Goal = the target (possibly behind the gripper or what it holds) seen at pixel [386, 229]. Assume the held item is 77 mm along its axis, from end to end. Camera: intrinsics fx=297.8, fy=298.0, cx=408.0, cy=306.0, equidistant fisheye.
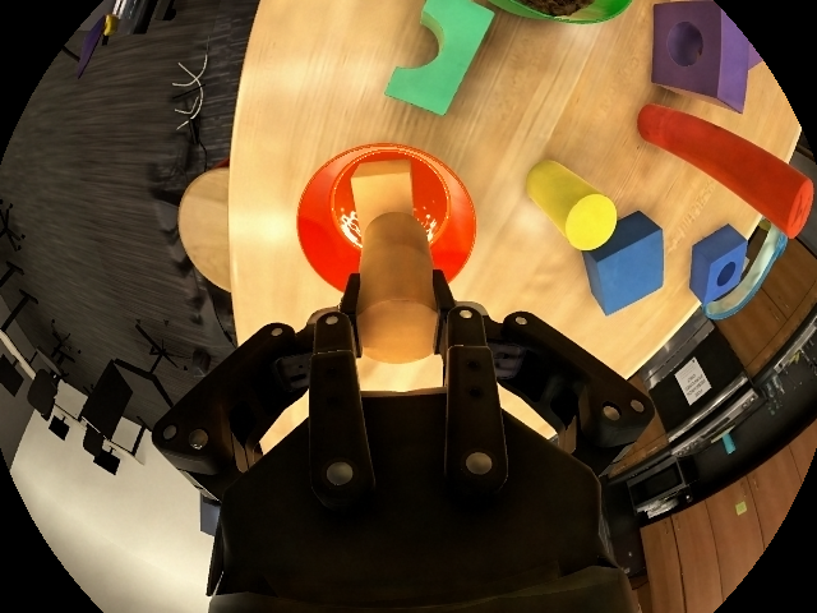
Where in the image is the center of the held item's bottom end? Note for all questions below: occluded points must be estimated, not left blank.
(395, 240)
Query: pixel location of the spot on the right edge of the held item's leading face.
(427, 243)
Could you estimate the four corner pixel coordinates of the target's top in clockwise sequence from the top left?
(349, 178), (410, 173), (417, 273), (367, 276)
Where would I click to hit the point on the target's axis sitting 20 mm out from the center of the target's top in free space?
(384, 243)
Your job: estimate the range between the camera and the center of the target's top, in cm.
20.2 cm
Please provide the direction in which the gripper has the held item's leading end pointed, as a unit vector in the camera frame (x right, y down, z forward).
[-0.06, -0.66, 0.75]
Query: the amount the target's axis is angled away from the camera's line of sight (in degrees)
27
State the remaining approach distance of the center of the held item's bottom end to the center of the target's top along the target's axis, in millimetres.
23.7 mm
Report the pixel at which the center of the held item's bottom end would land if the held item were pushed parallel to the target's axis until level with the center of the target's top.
(397, 223)
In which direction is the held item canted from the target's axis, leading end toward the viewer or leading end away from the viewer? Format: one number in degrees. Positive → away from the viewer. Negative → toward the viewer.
1
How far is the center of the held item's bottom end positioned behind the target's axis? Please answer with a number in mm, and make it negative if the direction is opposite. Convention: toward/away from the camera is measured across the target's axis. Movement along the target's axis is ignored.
-5.4
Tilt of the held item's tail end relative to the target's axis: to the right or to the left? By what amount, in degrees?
4° right
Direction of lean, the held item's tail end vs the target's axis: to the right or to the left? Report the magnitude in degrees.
4° right
